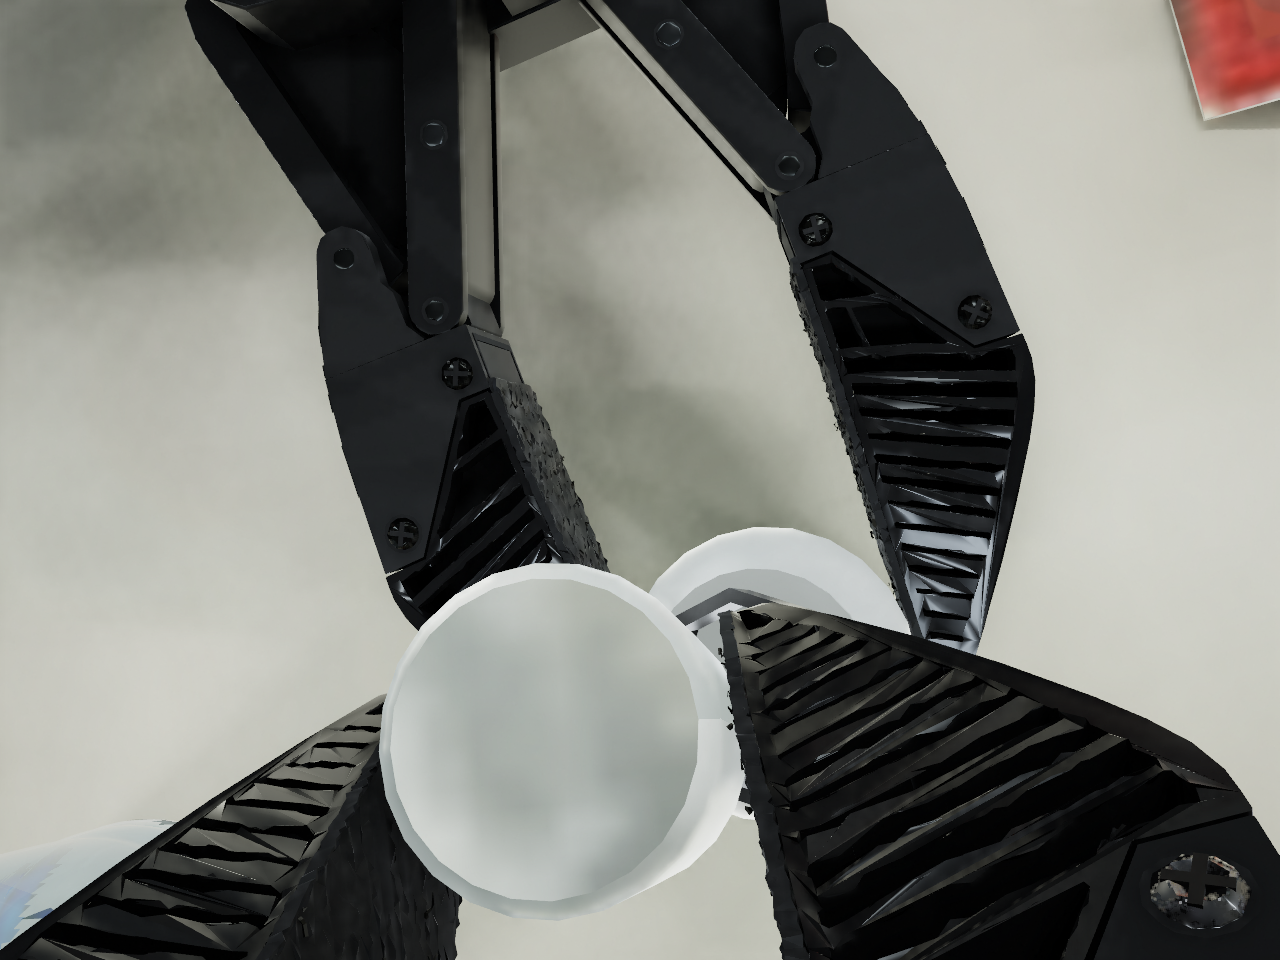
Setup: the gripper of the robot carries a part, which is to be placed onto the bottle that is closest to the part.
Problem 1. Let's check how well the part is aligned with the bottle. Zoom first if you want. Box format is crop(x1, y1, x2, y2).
crop(280, 340, 900, 960)
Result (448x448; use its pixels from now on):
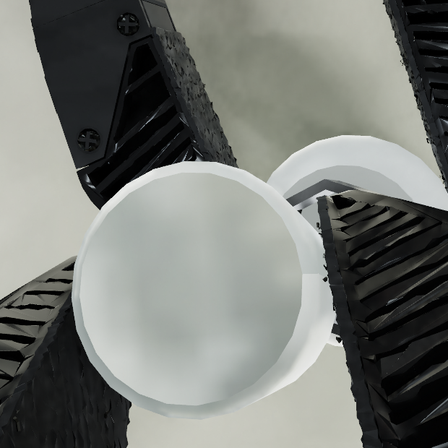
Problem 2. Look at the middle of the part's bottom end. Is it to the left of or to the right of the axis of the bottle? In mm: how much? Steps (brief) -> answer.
Leading end at (236, 293), bottle at (331, 256)
Gap along the axis ≈ 8.9 mm
Pushed straight on, it lands at (249, 286)
Its miss has a component of 82.3 px to the left
Scale that way ≈ 6.96 px/mm
Offset = 82.3 / 6.96 = 11.8 mm
Final answer: left, 11.8 mm
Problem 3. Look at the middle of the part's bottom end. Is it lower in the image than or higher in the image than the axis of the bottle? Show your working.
Leading end at (236, 293), bottle at (331, 256)
Gap along the axis ≈ 8.9 mm
Pushed straight on, it lands at (249, 286)
Its miss has a component of 31.4 px toward the bottom of the picture
Scale that way ≈ 7.13 px/mm
Offset = 31.4 / 7.13 = 4.4 mm
Final answer: lower
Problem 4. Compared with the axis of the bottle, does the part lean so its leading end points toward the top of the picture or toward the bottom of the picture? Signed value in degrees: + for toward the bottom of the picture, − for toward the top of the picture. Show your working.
Leading end at (236, 293)
20 mm back along its center line: (202, 287)
If it were straight, that would be at (200, 313)
The difference has a component of 25.5 px toward the top of the picture
At about 9.1 px/mm, that's 25.5 / 9.1 = 2.8 mm
Its back end leans asin(2.8 / 20) = 8° that way, so its leading end points toward the bottom of the picture
Final answer: +8
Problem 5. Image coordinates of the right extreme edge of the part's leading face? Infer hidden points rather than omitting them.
(338, 295)
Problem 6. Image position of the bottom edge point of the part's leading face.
(233, 399)
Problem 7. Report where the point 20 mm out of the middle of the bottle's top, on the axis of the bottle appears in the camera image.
(314, 268)
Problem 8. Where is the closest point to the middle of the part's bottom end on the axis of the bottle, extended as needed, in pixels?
(324, 261)
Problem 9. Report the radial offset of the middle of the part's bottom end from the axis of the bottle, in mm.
12.6 mm
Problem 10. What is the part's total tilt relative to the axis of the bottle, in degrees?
8 degrees
